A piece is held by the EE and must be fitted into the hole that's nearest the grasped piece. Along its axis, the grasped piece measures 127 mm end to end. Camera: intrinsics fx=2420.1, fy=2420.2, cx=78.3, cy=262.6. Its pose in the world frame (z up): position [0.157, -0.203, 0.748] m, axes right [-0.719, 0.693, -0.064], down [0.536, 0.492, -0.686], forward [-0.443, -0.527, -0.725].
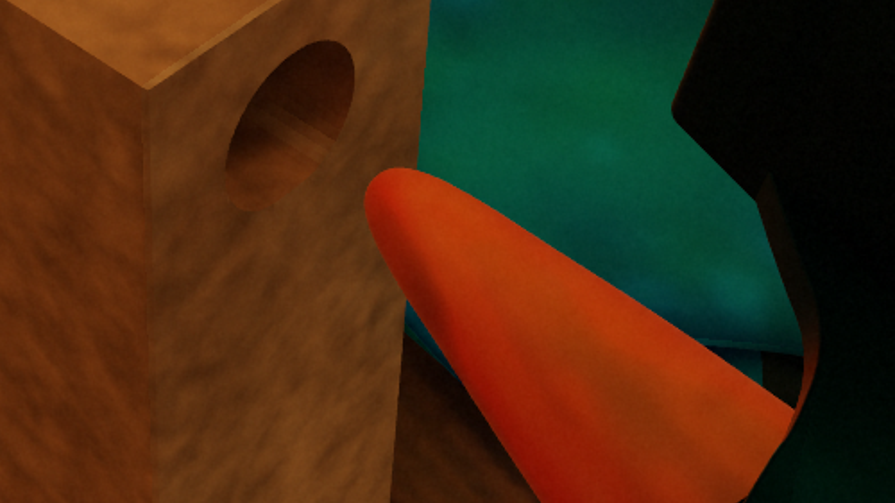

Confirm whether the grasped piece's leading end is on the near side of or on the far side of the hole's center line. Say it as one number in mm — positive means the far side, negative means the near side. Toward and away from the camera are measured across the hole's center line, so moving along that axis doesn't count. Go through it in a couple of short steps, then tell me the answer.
Leading end at (377, 180), hole at (290, 126)
Gap along the axis ≈ 9.9 mm
Pushed straight in, it lands at (301, 132)
Its miss has a component of 12.3 px to the far side
Scale that way ≈ 4.94 px/mm
Offset = 12.3 / 4.94 = 2.5 mm
Final answer: +2.5
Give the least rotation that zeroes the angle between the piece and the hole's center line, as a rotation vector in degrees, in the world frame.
[5, 0, 11]
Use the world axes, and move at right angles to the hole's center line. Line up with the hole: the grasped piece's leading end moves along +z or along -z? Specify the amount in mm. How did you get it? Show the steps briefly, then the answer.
Move toward the bottom of the picture ≈ 0.1 mm, along [0.79, 0.00, -0.61]
Move to the far side ≈ -2.5 mm, along [-0.61, 0.00, -0.79]
z: 0.1 × -0.61 + -2.5 × -0.79 = 1.9 mm
Final answer: 1.9 mm +z
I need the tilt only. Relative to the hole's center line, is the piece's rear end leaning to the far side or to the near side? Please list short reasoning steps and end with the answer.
If it were straight, the piece would be seen about 63° from end-on
It's seen about 61° from end-on
Its rear end leans 63 - 61 = 2° to the near side, so its leading end points to the far side
Final answer: near side
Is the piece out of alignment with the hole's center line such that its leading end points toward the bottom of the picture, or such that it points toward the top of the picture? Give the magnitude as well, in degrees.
12° up
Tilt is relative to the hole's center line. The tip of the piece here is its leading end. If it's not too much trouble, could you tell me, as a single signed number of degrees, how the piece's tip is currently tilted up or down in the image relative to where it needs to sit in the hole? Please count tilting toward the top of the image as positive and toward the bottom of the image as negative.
+12°
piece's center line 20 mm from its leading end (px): (509, 314)
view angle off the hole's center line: 61°
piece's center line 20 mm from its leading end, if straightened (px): (540, 282)
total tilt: 12°
